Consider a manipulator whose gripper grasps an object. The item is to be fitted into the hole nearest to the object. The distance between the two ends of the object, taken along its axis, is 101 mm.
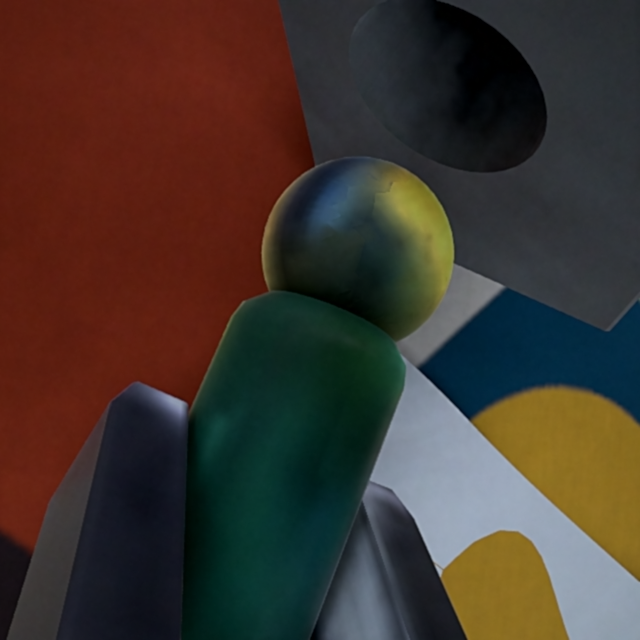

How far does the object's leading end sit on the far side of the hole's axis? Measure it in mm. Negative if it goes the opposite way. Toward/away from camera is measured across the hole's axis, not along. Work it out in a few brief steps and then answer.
Leading end at [391, 172], hole at [442, 96]
Gap along the axis ≈ 14.7 mm
Pushed straight in, it lands at [439, 97]
Its miss has a component of 2.1 px to the far side
Scale that way ≈ 4.63 px/mm
Offset = 2.1 / 4.63 = 0.5 mm
Final answer: +0.5

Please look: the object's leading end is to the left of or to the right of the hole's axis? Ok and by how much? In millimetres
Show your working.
Leading end at [391, 172], hole at [442, 96]
Gap along the axis ≈ 14.7 mm
Pushed straight in, it lands at [439, 97]
Its miss has a component of 2.0 px left
Scale that way ≈ 6.85 px/mm
Offset = 2.0 / 6.85 = 0.3 mm
Final answer: left, 0.3 mm

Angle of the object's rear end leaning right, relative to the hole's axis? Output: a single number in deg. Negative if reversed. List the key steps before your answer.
Leading end at [391, 172]
50 mm back along its center line: [250, 519]
If it were straight, that would be at [186, 491]
The difference has a component of 70.2 px right
At about 8.22 px/mm, that's 70.2 / 8.22 = 8.5 mm
Its rear end leans asin(8.5 / 50) = 10° that way, so its leading end points left
Final answer: +10

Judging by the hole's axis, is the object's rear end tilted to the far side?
yes

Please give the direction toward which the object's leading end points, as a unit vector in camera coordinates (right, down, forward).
[0.37, -0.91, 0.17]

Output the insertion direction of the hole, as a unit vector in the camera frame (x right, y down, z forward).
[0.51, -0.82, 0.26]

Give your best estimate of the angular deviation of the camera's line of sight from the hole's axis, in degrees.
52°

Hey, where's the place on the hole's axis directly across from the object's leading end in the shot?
[393, 172]
